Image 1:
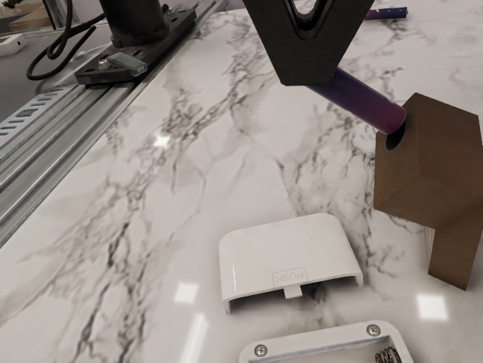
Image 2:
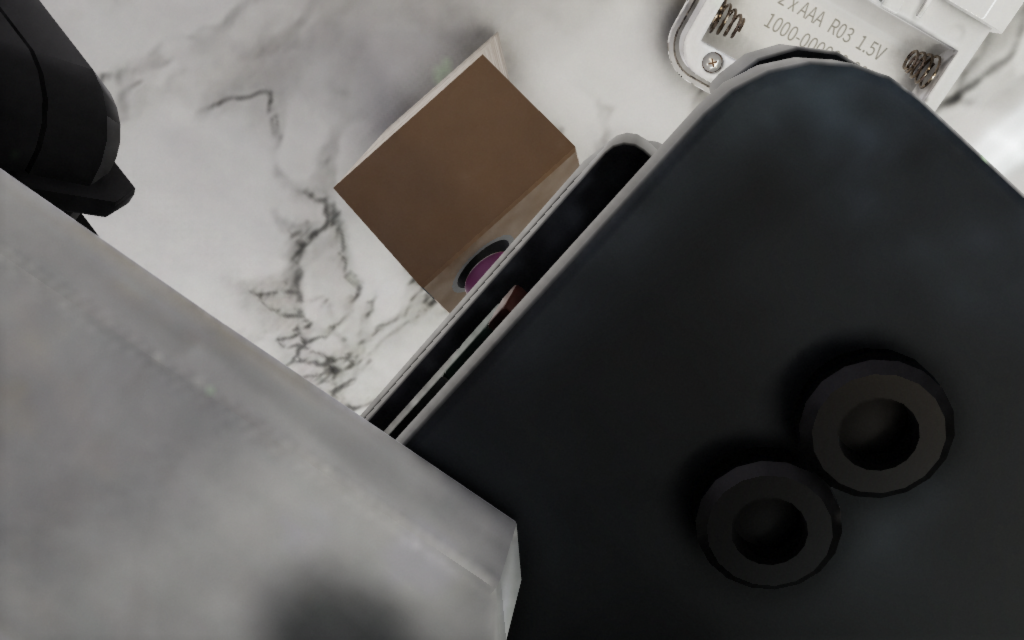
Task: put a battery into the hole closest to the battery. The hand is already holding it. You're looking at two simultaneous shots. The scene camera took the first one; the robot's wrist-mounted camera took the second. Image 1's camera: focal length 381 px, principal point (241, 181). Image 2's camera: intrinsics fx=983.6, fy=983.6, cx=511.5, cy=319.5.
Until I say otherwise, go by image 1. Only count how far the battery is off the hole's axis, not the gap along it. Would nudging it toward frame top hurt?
Yes
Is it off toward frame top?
Yes
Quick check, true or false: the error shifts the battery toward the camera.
True
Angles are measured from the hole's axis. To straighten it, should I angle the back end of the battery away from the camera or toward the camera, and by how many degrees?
Away from the camera, 6 degrees
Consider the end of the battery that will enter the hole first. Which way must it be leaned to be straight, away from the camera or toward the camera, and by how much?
Toward the camera, 6°
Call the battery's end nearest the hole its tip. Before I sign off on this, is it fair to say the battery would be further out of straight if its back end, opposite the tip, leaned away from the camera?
No
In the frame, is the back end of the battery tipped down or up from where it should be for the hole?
up
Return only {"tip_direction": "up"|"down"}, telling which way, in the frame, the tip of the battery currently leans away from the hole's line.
{"tip_direction": "down"}
